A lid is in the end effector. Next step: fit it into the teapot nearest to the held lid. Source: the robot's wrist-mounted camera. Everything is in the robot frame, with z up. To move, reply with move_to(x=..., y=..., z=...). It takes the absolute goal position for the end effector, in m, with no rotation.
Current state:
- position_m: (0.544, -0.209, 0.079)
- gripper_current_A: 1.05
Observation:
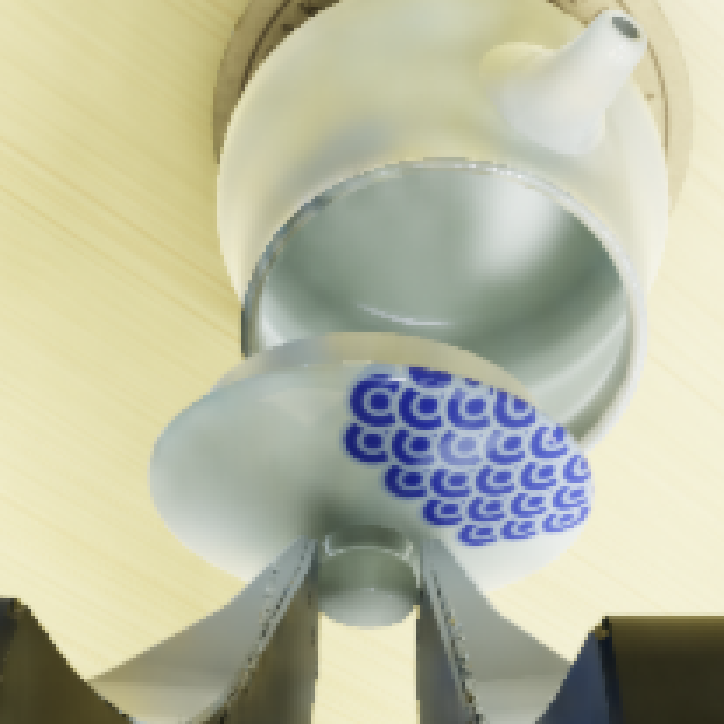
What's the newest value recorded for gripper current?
1.05 A
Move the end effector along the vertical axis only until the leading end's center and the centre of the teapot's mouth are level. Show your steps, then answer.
Now at (0.544, -0.209, 0.079)
Move by (0.000, 0.000, -0.012)
x: 0.544 + 0.000 = 0.544
y: -0.209 + 0.000 = -0.209
z: 0.079 - 0.012 = 0.067
=> move_to(x=0.544, y=-0.209, z=0.067)
